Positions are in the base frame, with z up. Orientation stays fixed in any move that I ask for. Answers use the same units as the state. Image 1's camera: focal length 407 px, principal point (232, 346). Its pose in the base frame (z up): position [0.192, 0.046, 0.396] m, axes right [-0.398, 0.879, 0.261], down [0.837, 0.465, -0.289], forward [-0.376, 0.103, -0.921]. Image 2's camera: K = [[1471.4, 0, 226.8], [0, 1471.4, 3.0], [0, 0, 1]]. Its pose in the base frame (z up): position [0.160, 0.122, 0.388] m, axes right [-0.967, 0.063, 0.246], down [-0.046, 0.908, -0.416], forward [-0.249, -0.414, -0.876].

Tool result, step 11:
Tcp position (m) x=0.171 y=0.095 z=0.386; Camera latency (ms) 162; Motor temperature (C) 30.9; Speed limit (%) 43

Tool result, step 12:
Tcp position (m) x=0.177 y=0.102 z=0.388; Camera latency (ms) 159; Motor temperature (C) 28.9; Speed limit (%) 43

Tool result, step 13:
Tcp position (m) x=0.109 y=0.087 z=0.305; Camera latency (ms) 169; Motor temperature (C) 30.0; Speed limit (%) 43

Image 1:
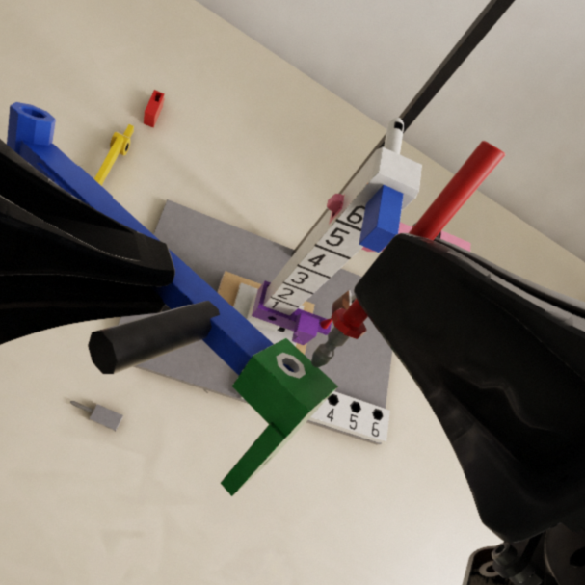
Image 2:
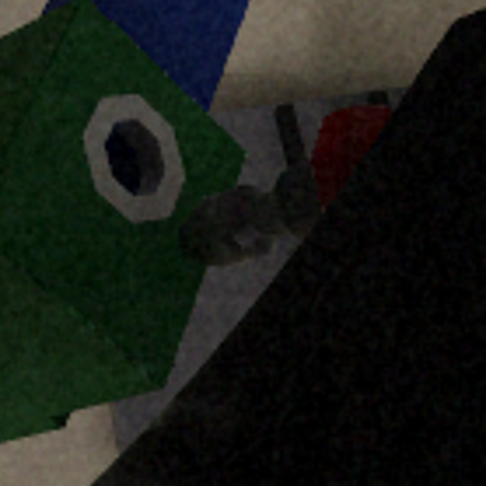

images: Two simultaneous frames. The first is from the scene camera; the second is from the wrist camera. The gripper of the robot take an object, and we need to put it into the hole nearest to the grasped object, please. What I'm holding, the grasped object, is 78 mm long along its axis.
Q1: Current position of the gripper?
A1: x=0.109 y=0.087 z=0.305

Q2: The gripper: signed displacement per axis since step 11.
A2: x=-0.062 y=-0.008 z=-0.081

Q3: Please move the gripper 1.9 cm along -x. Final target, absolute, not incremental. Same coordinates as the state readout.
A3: x=0.090 y=0.087 z=0.305
